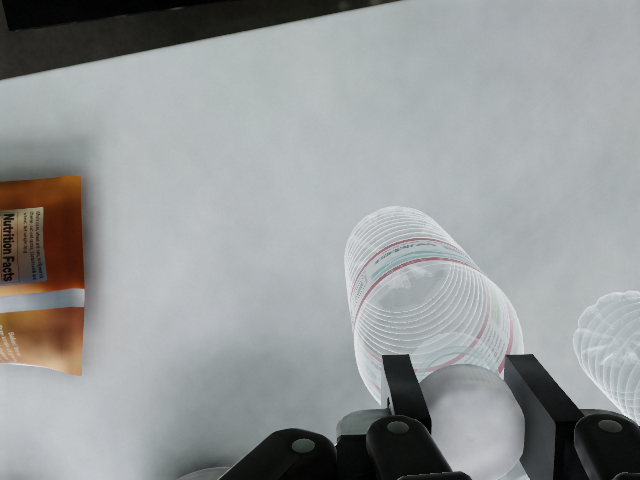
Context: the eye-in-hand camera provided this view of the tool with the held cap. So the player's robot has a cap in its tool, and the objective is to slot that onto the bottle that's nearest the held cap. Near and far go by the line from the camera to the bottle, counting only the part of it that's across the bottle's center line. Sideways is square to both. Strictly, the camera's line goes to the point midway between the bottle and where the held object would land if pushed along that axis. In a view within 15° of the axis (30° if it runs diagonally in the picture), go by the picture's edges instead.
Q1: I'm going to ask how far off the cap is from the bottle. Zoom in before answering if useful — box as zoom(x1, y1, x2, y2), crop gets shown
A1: zoom(300, 140, 640, 480)
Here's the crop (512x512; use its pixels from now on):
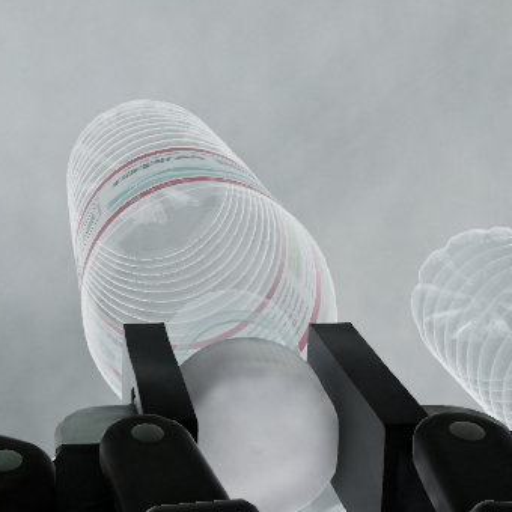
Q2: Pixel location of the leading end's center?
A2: (242, 414)
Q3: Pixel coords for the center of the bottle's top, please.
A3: (237, 375)
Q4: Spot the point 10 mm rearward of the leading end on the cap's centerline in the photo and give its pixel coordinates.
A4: (256, 444)
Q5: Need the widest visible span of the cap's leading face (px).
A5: 166
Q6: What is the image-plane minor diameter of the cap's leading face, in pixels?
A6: 150
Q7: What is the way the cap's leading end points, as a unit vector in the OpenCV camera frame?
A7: [0.01, -0.21, 0.98]
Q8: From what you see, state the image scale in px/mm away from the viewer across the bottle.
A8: 4.3
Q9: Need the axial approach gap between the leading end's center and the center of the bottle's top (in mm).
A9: 41
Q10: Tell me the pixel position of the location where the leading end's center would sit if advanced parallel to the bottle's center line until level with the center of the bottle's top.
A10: (199, 317)
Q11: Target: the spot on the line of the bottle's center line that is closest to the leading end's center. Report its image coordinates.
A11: (288, 484)
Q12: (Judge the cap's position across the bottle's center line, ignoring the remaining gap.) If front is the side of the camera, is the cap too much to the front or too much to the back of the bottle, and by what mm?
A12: Too much to the front, 15 mm.
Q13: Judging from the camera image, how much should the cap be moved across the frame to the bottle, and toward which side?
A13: 2 mm toward the right
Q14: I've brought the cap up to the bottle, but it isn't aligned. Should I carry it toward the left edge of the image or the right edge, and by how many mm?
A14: The right edge, 2 mm
